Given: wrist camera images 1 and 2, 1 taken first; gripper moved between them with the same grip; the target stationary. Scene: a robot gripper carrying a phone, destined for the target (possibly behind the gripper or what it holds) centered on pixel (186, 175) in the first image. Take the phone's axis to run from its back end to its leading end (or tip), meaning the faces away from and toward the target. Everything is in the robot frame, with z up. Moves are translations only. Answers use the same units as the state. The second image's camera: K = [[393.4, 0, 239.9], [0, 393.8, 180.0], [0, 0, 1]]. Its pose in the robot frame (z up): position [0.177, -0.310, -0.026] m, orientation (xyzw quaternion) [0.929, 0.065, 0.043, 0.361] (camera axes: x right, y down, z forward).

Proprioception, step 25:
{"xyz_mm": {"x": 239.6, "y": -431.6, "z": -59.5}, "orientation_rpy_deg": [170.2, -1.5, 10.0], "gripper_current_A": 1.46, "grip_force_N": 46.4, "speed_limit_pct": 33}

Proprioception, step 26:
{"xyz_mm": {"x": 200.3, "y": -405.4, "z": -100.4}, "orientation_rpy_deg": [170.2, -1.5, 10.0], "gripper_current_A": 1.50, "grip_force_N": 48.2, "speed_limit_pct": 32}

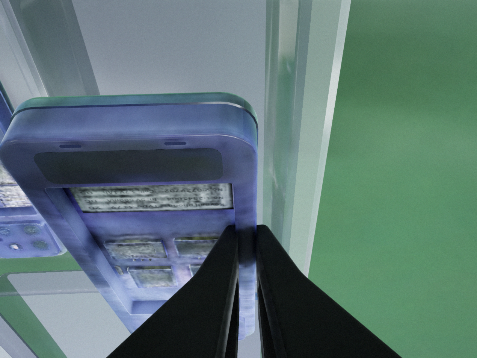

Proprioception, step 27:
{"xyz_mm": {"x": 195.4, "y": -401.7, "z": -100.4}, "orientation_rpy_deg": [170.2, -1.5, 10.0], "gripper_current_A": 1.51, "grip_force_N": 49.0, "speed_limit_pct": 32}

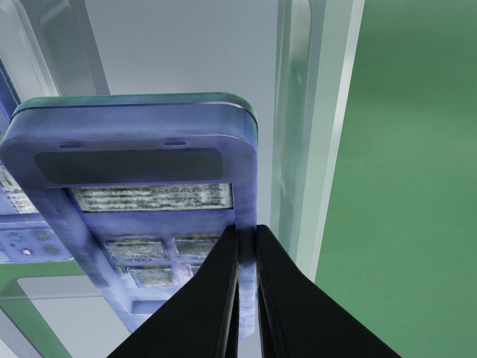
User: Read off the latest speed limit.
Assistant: 32%
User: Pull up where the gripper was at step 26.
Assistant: {"x": 200.3, "y": -405.4, "z": -100.4}
